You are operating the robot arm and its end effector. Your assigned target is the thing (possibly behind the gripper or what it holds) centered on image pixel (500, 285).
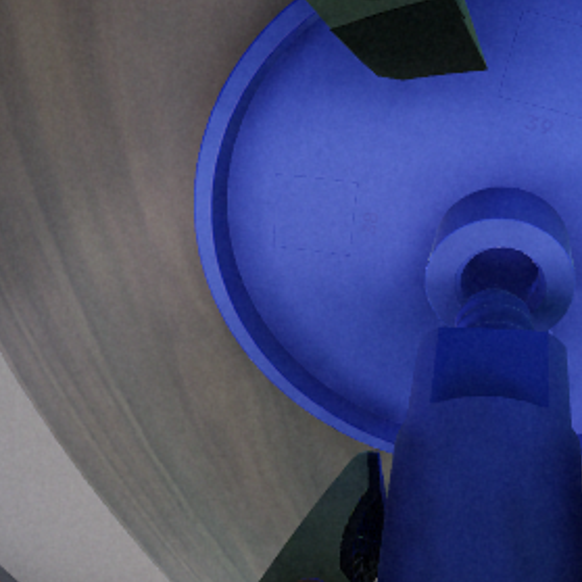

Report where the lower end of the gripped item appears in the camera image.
[494, 309]
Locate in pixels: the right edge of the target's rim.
[545, 288]
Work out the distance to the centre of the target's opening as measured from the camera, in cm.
16.0 cm
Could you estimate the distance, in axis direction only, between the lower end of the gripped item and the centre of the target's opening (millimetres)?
5 mm
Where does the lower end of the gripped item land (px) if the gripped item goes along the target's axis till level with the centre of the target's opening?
[495, 299]
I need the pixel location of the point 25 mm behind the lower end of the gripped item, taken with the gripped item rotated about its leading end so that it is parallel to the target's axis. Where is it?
[491, 363]
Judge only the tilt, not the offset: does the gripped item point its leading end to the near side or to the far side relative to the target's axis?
Near side
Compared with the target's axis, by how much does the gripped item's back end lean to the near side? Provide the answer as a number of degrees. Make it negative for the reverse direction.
-9
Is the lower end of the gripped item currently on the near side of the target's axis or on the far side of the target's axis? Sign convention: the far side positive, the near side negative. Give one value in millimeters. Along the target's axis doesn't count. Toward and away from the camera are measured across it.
5
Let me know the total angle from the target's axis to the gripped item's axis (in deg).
9°
